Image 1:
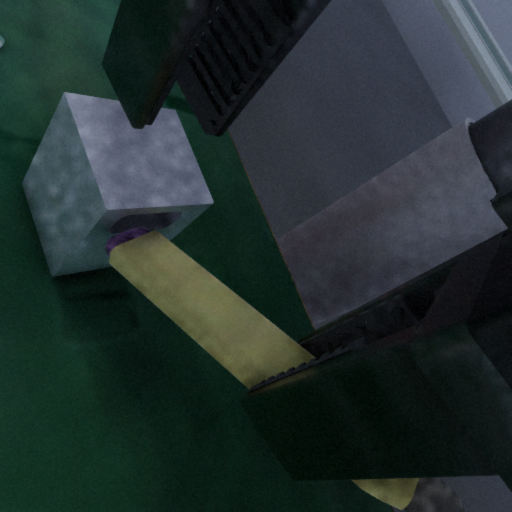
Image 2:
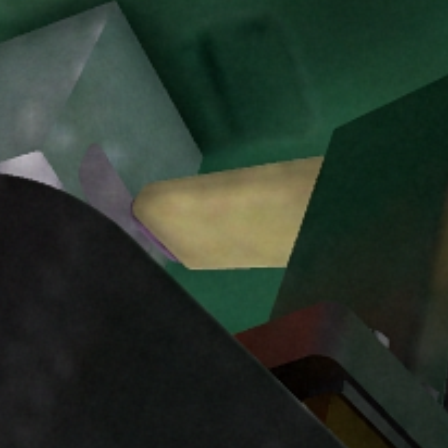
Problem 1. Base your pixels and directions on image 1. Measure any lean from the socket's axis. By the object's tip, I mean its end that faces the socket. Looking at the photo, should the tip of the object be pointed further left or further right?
It should be pointed further right.
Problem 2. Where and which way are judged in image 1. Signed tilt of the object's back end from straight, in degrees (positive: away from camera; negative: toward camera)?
-19°
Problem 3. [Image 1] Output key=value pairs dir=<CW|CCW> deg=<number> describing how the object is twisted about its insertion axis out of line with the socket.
dir=CCW deg=5
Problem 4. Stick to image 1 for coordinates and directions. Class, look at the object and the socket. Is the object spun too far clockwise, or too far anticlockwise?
anticlockwise
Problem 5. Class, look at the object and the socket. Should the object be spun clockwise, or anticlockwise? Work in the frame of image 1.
clockwise
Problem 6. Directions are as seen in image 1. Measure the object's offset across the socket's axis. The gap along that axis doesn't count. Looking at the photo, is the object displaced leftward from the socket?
Yes
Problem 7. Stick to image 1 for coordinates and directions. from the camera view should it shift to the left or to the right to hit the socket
to the right
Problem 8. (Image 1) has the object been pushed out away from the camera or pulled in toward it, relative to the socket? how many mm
pulled in toward the camera, 2 mm
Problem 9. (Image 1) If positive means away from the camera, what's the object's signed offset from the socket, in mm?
-2 mm
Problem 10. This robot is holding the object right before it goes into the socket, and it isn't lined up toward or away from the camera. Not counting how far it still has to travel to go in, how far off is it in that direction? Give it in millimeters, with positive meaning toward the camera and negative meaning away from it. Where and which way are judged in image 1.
+2 mm
